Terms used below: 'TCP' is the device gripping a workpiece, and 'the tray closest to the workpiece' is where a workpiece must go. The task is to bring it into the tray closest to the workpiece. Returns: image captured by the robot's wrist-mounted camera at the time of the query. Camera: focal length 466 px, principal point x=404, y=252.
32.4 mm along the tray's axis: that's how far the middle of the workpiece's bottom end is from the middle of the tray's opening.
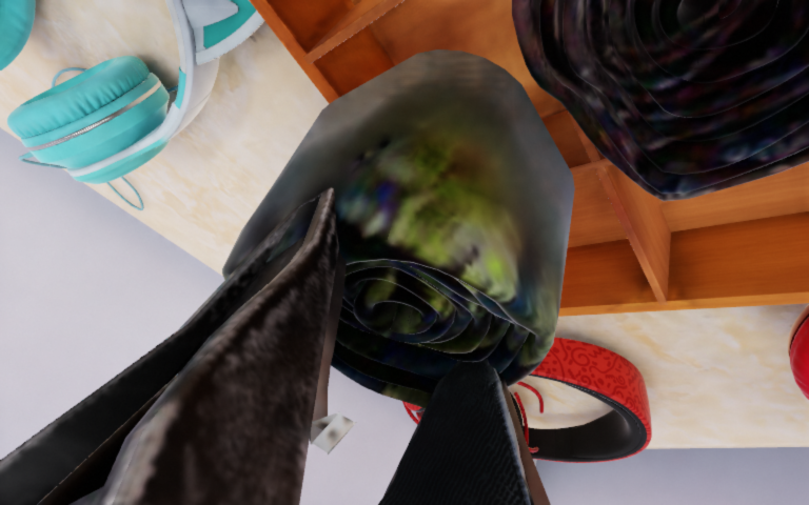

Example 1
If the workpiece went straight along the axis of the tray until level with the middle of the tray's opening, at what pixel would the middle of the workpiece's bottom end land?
x=468, y=118
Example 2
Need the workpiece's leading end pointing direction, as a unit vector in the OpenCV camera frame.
[0.29, -0.78, 0.55]
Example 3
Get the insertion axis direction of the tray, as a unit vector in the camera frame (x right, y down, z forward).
[0.37, -0.73, 0.57]
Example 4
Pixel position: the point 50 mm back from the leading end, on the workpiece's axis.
x=397, y=295
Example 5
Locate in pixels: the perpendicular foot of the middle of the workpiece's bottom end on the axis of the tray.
x=416, y=162
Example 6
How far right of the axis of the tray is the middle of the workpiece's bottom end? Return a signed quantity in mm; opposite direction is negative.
9
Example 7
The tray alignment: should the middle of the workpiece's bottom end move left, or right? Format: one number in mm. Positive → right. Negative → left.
-9
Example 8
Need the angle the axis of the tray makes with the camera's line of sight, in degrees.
38°
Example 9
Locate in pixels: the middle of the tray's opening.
x=446, y=110
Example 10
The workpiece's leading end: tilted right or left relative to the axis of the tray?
left
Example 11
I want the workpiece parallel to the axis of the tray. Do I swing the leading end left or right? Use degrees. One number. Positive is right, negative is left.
5
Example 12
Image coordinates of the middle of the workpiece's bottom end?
x=441, y=172
